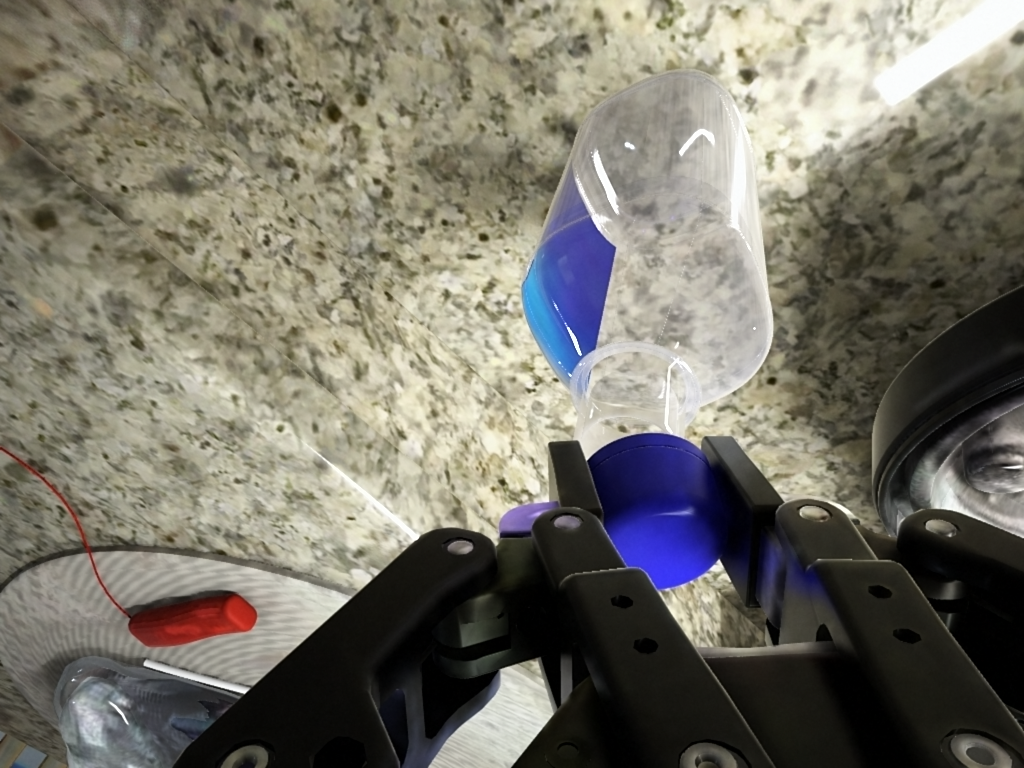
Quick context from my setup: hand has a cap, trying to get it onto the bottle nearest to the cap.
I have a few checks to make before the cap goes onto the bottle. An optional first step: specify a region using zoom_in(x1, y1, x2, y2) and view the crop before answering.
zoom_in(510, 330, 740, 560)
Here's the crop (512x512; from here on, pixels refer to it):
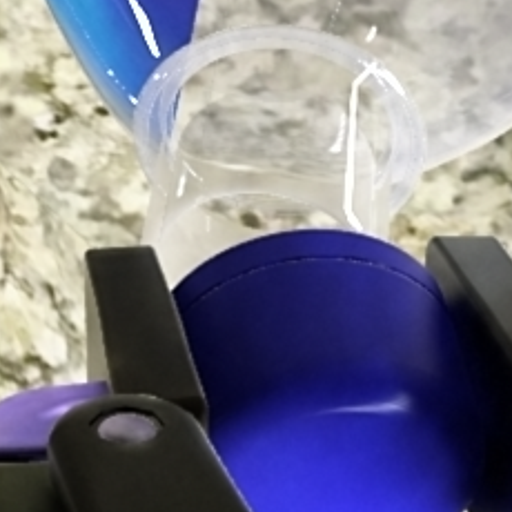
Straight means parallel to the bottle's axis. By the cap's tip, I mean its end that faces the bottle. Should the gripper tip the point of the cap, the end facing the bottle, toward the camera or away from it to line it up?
Toward the camera
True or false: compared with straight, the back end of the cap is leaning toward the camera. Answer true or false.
true
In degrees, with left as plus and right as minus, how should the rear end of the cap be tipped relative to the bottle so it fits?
+14°
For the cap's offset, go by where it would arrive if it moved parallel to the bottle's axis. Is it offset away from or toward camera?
Away
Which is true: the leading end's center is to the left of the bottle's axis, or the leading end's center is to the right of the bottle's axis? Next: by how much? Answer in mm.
Right, 4.3 mm
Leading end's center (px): [296, 339]
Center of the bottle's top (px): [260, 273]
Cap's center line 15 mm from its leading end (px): [323, 455]
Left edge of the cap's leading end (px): [146, 344]
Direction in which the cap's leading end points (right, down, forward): [-0.03, -0.61, 0.79]
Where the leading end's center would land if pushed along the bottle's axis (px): [300, 295]
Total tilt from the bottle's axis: 14 degrees
